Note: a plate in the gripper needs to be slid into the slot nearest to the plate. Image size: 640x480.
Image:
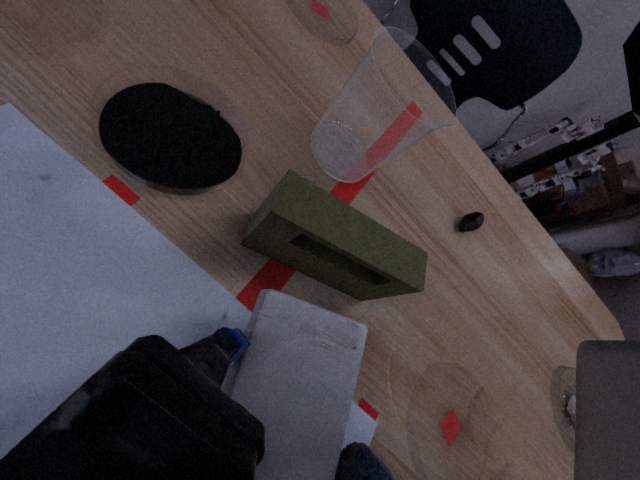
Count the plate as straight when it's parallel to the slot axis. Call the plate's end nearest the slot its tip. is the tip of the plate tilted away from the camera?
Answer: no
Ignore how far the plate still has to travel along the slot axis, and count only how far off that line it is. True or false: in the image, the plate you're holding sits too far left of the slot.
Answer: True
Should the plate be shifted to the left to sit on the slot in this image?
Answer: No
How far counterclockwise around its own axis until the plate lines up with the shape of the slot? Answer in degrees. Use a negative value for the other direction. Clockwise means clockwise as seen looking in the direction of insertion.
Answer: 0
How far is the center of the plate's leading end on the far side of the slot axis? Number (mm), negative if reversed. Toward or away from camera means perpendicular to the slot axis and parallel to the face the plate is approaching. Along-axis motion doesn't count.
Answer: -8
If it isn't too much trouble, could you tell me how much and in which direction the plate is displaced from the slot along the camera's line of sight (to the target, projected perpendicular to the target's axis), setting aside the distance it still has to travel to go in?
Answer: 8 mm toward the camera
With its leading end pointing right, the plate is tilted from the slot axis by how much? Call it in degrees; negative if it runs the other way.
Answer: 1
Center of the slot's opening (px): (342, 262)
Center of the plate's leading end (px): (318, 306)
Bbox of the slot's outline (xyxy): [288, 233, 393, 285]
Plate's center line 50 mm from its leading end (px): (287, 410)
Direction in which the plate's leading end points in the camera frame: [0.29, -0.89, 0.35]
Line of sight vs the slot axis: 67°
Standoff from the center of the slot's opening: 32 mm
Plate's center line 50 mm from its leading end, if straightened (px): (287, 413)
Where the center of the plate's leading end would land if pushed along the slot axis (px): (332, 254)
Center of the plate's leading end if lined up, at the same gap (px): (329, 313)
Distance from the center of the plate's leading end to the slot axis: 10 mm
